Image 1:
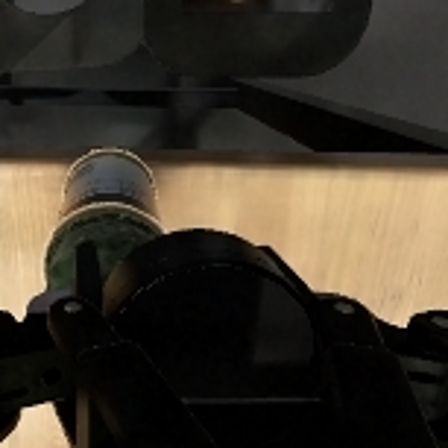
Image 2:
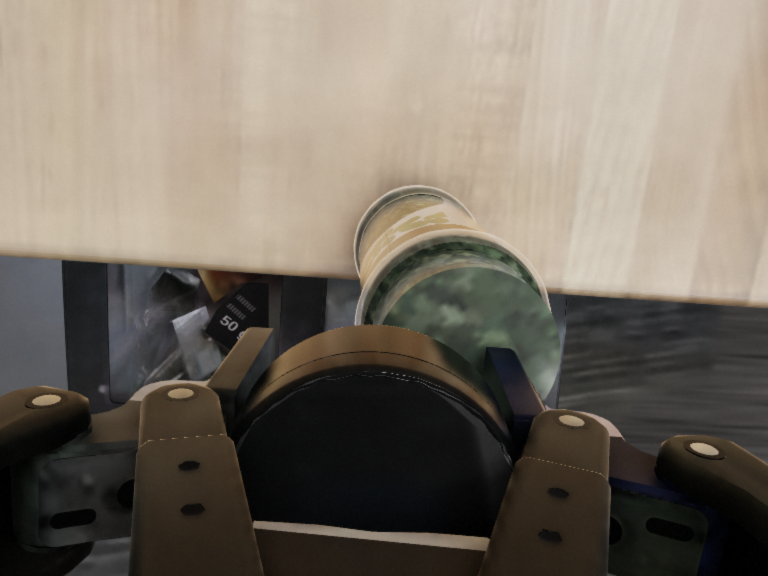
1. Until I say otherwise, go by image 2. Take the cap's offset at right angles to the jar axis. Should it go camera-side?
Yes.
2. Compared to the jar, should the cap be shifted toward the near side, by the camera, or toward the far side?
Toward the near side, 2.3 mm.
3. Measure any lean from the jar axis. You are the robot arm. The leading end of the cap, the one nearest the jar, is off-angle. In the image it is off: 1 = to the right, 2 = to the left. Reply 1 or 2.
1
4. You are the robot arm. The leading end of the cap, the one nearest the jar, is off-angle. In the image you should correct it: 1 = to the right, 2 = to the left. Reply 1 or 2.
2
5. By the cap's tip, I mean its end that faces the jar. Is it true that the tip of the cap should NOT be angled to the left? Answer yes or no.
no
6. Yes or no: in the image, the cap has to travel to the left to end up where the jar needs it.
No
